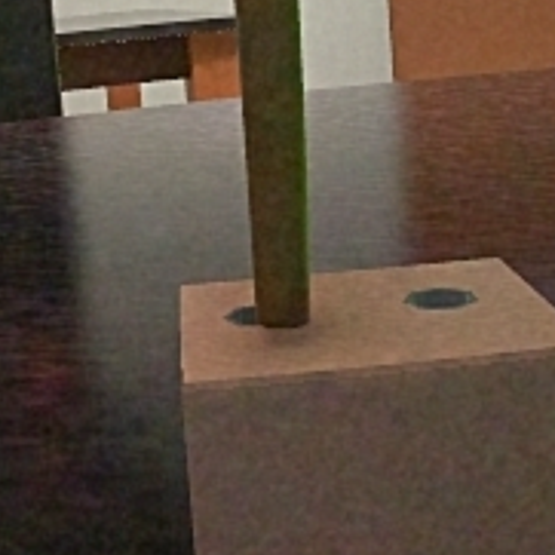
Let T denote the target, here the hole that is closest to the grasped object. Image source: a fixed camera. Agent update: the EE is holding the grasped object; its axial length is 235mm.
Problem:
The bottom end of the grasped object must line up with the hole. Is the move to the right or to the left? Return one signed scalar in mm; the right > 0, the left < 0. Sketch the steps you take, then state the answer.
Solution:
Bottom at [284, 320], hole at [262, 314]
Gap along the axis ≈ 0.9 mm
Pushed straight in, it lands at [285, 331]
Its miss has a component of 21.3 px to the right
Scale that way ≈ 12.03 px/mm
Offset = 21.3 / 12.03 = 1.8 mm
Answer: -1.8

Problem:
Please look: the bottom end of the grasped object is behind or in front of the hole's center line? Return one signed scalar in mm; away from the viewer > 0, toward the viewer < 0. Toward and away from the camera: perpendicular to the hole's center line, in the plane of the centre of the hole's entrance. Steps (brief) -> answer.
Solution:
Bottom at [284, 320], hole at [262, 314]
Gap along the axis ≈ 0.9 mm
Pushed straight in, it lands at [285, 331]
Its miss has a component of 17.6 px toward the viewer
Scale that way ≈ 3.7 px/mm
Offset = 17.6 / 3.7 = 4.8 mm
Answer: -4.8

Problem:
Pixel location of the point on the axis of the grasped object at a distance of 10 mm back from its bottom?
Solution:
[278, 199]

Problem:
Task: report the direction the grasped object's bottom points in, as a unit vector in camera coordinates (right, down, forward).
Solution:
[0.08, 0.97, 0.21]

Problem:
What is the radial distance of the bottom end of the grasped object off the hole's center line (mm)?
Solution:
5.1
